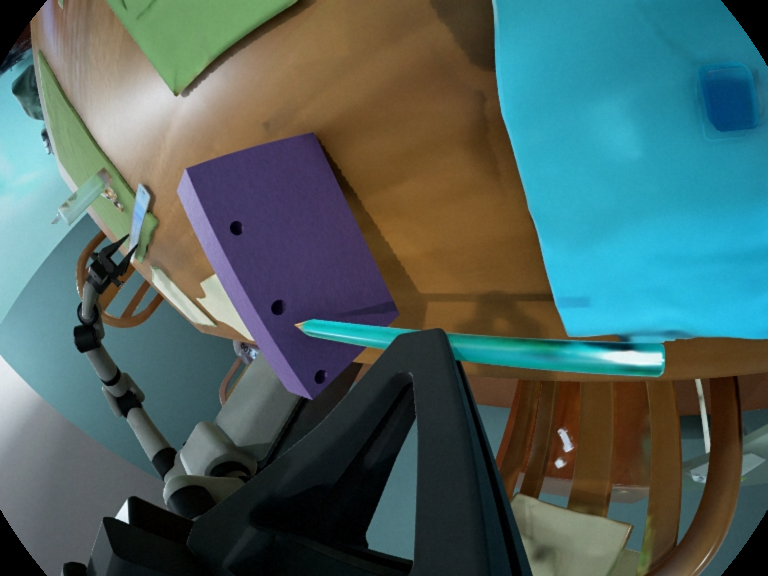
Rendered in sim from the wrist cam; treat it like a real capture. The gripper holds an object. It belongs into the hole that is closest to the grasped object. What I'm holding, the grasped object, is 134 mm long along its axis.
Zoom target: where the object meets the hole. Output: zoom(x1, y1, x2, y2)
zoom(270, 290, 370, 390)
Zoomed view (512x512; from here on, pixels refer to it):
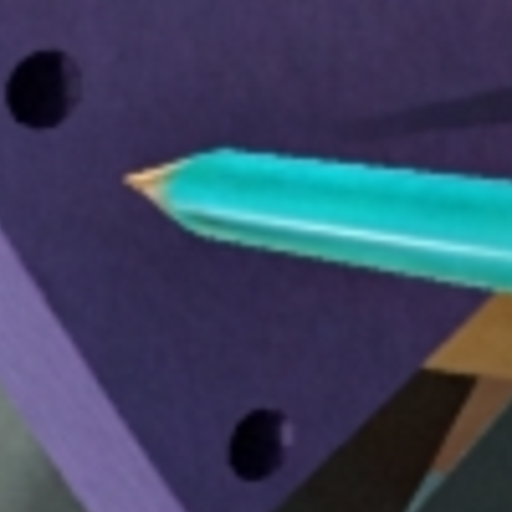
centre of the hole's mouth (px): (44, 89)
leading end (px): (127, 178)
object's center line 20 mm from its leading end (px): (256, 199)
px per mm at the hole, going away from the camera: 9.6
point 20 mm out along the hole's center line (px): (148, 76)
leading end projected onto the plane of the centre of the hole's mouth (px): (81, 179)
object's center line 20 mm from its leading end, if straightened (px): (248, 176)
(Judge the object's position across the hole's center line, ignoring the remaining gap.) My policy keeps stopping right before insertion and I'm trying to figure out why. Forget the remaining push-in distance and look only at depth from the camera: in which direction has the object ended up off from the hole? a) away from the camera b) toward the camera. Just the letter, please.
a
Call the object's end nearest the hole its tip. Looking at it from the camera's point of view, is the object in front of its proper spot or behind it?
behind
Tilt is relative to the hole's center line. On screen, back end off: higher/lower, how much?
Lower, 5°
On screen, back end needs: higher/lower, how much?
Higher, 5°
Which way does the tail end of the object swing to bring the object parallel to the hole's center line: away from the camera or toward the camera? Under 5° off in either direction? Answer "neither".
neither
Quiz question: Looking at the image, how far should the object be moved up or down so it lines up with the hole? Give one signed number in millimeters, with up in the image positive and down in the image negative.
+8.6 mm
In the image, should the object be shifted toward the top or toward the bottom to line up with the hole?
Toward the top
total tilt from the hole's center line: 6°
